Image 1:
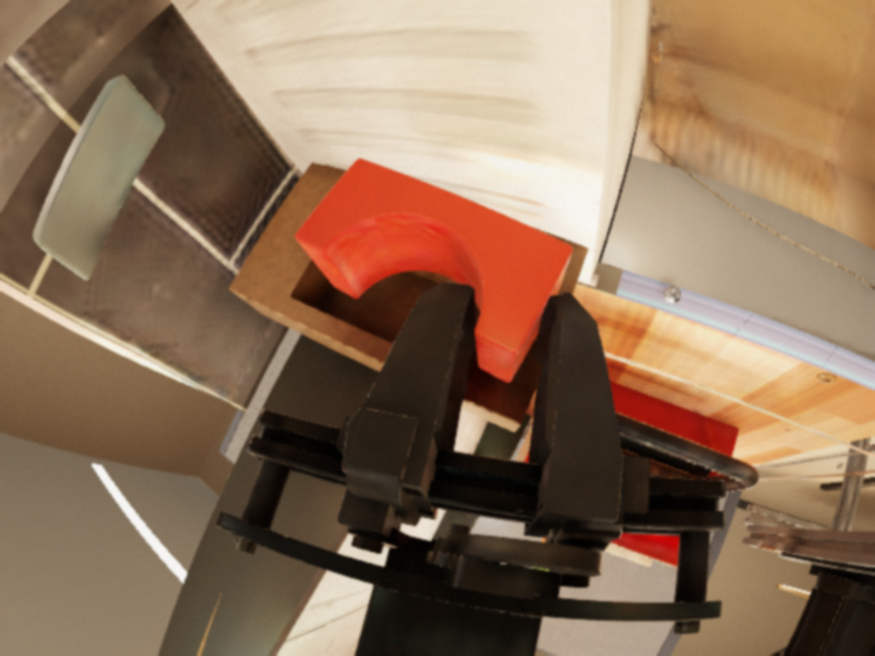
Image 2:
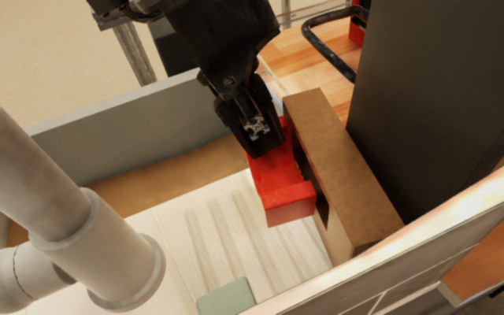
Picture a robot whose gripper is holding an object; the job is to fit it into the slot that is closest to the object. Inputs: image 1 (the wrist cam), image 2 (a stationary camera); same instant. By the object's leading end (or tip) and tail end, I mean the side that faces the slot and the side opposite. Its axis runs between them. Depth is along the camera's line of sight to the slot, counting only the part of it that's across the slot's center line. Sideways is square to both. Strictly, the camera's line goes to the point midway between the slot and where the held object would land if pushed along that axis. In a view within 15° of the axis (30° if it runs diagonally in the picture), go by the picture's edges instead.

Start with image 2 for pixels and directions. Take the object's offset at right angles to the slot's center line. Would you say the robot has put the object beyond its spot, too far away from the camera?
Yes
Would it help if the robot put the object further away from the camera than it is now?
No
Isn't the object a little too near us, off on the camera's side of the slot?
No
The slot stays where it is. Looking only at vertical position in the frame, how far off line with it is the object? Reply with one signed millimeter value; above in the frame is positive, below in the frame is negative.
+8.8 mm
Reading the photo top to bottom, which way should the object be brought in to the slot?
Toward the bottom
